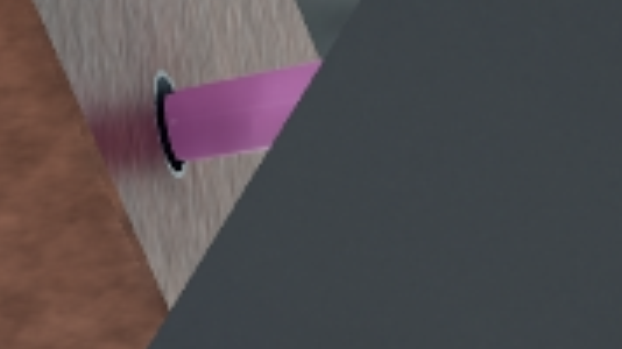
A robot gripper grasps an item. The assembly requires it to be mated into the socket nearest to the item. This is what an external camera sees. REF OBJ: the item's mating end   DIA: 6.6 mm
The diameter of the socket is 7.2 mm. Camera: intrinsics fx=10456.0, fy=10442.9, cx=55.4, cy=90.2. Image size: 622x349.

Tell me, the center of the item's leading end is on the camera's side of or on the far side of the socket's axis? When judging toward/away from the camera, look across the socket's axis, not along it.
camera's side
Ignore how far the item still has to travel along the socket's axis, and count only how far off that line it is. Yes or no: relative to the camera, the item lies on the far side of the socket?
No
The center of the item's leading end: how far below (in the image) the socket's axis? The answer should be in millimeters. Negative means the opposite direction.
0.3
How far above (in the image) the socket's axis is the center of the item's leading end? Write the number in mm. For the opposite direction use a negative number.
-0.3
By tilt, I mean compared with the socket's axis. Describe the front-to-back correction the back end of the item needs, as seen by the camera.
Leaning toward the camera
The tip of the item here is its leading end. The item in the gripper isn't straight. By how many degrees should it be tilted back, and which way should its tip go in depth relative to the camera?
5°, tip away from the camera
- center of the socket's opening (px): (170, 124)
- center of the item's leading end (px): (172, 127)
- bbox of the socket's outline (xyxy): [155, 76, 185, 172]
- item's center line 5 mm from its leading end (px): (238, 115)
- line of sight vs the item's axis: 80°
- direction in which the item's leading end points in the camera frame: [-0.97, 0.18, 0.18]
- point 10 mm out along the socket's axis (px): (300, 101)
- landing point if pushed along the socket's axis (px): (161, 129)
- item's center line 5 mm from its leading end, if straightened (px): (237, 116)
